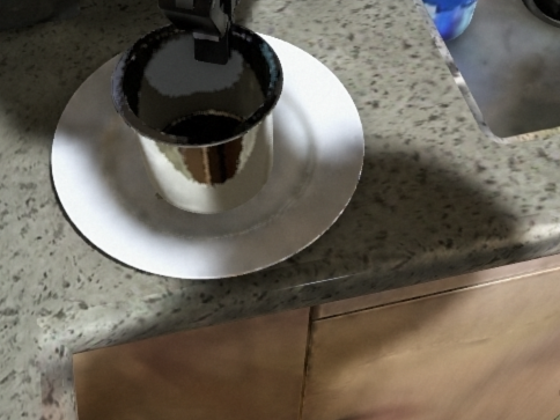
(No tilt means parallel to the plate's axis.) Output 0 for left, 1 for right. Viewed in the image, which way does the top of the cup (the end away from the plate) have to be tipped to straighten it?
1
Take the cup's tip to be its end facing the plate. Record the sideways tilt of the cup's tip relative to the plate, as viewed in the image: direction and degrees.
Right, 2°
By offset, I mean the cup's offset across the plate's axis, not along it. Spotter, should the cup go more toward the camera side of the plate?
No
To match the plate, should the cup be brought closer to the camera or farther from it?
Farther
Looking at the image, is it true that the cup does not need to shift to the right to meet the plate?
Yes
